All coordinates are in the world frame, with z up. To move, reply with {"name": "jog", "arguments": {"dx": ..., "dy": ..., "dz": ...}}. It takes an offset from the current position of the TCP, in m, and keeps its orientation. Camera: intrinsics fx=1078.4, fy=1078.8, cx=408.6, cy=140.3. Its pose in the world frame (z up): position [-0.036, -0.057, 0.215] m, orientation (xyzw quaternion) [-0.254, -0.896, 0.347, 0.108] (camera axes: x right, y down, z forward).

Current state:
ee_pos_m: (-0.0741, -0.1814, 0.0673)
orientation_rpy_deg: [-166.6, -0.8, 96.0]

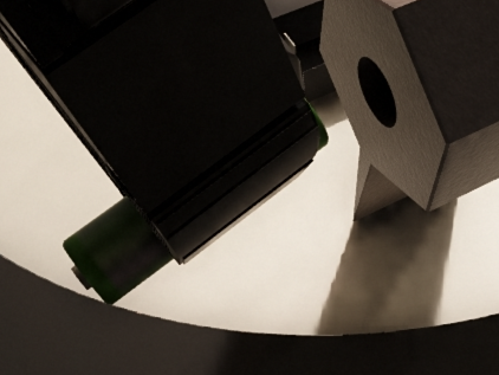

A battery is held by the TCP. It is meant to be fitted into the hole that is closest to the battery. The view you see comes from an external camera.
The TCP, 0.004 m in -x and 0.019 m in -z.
{"name": "jog", "arguments": {"dx": -0.0040, "dy": 0.0000, "dz": -0.0190}}
